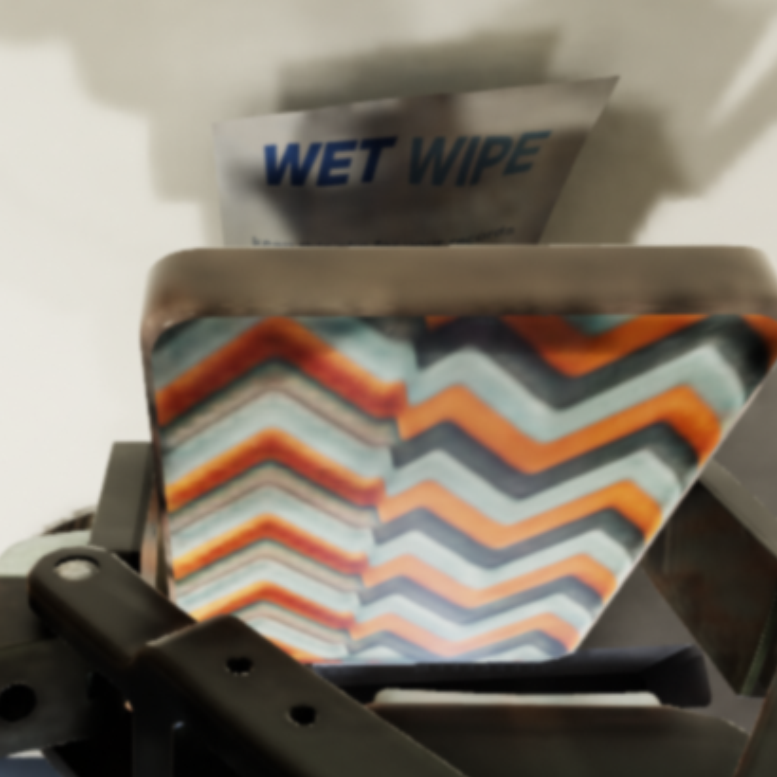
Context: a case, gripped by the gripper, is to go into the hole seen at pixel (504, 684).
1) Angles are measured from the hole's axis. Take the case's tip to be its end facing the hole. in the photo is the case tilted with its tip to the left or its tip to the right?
left
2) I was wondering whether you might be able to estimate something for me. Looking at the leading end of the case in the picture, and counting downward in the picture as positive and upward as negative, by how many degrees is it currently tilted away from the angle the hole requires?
+15°
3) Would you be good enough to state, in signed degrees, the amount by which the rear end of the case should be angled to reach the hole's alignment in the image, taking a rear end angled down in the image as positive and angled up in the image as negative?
+15°
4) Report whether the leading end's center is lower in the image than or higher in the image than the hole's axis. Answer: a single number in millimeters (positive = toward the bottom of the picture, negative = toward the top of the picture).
-9.0
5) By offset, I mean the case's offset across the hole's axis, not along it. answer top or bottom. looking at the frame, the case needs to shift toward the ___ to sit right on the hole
bottom
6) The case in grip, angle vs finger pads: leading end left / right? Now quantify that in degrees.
right, 2°
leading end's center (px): [371, 638]
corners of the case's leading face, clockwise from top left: [191, 614], [545, 611], [556, 663], [190, 667]
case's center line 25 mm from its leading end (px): [387, 581]
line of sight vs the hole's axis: 12°
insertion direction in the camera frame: [0.10, 0.33, 0.94]
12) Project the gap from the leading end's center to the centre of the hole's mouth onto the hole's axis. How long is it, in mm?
Can't tell exactly when looking along the axis: about 0 to 22 mm. A look from the side would help.
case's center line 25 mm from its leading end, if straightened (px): [375, 614]
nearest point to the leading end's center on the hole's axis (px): [508, 680]
